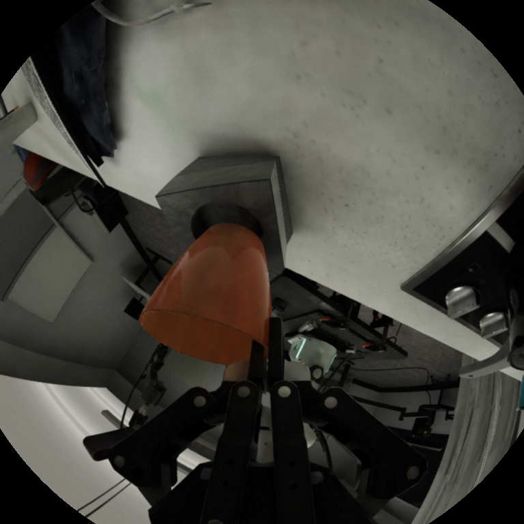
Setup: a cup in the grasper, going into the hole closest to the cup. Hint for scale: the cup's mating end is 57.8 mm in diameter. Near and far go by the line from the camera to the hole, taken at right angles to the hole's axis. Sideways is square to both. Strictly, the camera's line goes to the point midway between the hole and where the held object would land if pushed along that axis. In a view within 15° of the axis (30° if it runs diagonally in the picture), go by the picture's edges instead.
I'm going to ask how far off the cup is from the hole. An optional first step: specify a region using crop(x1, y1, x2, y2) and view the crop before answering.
crop(120, 110, 390, 380)
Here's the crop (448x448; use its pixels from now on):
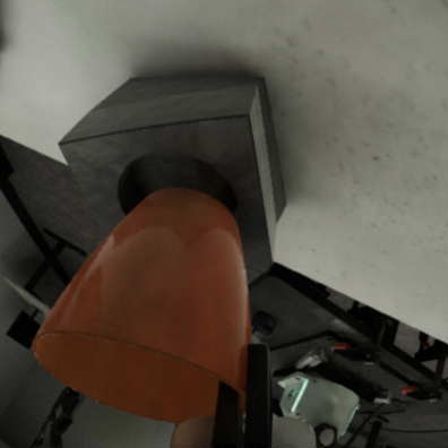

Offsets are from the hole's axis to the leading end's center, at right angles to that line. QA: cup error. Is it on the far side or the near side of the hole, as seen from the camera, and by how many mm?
Far side, 4.7 mm

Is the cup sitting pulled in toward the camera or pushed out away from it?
Pushed out away from the camera, 4.7 mm.

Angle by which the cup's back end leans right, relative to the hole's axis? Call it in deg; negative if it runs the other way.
0.4

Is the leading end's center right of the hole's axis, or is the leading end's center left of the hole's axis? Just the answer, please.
Right

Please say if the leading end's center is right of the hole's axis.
Yes

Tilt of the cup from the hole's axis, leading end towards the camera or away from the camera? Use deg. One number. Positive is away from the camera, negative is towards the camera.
0.0
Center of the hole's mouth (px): (175, 205)
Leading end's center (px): (187, 228)
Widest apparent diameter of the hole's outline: 125 px
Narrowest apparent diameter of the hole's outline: 92 px
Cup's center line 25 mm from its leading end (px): (173, 269)
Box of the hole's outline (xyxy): [117, 151, 237, 248]
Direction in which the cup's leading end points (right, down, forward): [0.14, -0.73, 0.67]
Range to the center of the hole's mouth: 16.7 cm
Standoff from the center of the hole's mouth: 6.9 mm
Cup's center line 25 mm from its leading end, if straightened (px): (173, 269)
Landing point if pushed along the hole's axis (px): (190, 218)
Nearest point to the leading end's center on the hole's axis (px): (171, 214)
